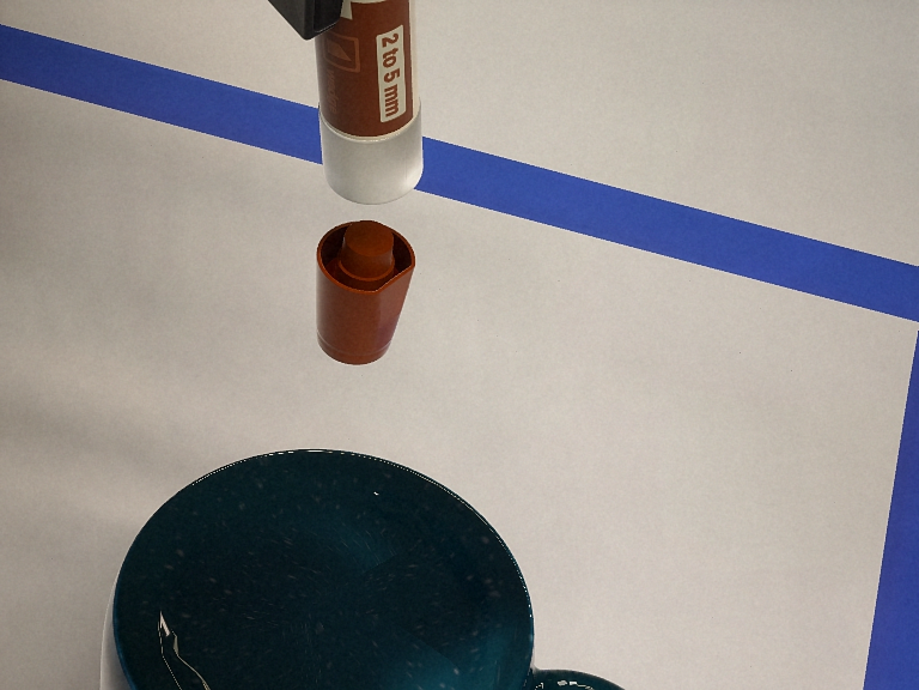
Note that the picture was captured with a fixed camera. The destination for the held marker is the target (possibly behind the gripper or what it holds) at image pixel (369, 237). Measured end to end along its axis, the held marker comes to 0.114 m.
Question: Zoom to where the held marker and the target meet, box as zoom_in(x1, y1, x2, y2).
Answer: zoom_in(180, 0, 540, 360)
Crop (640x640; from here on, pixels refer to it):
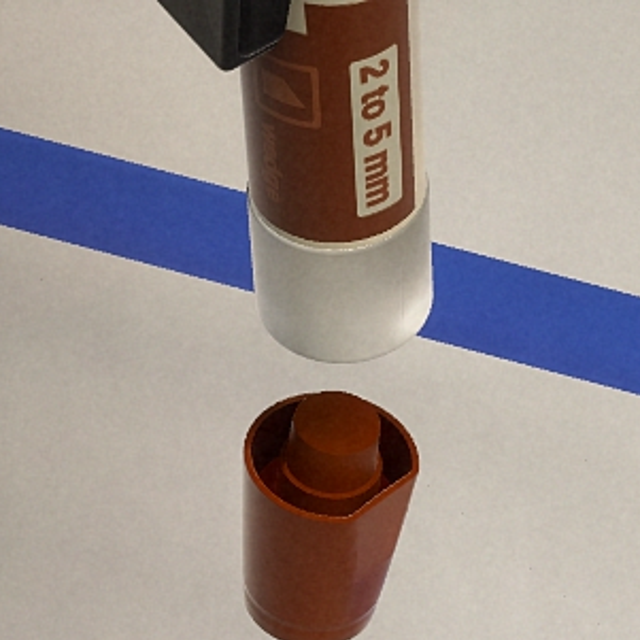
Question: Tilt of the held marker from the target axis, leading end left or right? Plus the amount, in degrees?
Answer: 8° right
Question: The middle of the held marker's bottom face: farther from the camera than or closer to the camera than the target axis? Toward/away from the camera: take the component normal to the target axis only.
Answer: closer
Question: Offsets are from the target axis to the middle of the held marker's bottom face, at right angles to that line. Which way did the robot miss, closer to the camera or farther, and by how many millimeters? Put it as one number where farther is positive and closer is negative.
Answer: -2.3 mm
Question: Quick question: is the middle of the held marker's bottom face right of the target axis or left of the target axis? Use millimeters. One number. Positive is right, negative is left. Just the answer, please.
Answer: -1.2
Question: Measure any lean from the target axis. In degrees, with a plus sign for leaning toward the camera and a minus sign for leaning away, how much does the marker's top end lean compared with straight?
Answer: +4°
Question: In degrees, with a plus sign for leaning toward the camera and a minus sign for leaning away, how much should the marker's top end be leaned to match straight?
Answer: -4°
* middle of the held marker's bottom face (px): (344, 299)
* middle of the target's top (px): (337, 422)
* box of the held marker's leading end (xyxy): [255, 234, 432, 365]
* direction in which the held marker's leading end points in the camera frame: [0.01, 0.62, 0.78]
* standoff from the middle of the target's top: 20.1 mm
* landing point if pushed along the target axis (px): (322, 435)
